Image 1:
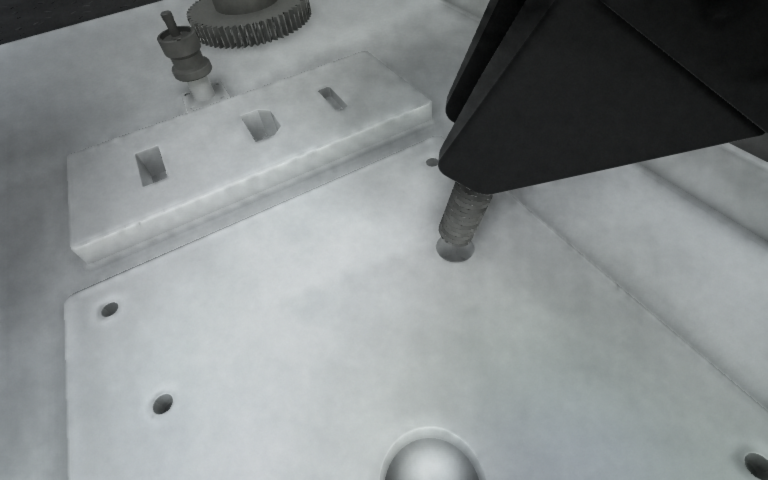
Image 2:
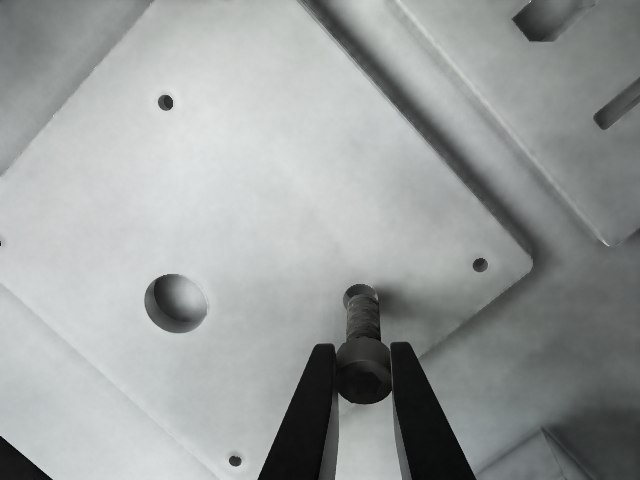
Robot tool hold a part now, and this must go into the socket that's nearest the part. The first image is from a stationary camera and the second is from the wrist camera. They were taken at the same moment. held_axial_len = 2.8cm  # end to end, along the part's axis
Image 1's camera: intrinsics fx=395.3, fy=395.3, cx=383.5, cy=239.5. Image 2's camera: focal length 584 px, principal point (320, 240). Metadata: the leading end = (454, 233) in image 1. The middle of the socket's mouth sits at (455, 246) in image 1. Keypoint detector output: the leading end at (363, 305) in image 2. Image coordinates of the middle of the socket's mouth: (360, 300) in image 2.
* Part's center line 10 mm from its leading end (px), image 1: (467, 204)
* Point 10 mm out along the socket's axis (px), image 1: (457, 218)
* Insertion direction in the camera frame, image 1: [0.09, 0.63, 0.77]
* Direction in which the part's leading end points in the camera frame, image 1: [-0.12, 0.60, 0.79]
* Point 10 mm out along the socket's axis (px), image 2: (360, 316)
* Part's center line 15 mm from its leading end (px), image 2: (363, 343)
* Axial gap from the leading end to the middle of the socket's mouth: 4.2 mm
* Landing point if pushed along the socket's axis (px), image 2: (363, 299)
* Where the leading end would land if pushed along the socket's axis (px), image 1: (454, 244)

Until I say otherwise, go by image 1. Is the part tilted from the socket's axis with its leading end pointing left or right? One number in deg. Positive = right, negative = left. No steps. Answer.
-12

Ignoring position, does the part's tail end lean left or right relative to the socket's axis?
Right

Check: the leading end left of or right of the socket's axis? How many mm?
0.3 mm left

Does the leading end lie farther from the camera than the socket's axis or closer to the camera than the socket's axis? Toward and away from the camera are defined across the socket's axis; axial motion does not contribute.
Farther

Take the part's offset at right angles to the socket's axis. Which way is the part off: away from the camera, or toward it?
away

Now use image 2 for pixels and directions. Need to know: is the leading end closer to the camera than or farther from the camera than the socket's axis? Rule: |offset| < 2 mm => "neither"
neither

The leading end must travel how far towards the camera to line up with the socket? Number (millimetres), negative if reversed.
-0.3

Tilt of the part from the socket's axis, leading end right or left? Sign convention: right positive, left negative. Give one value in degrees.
-1
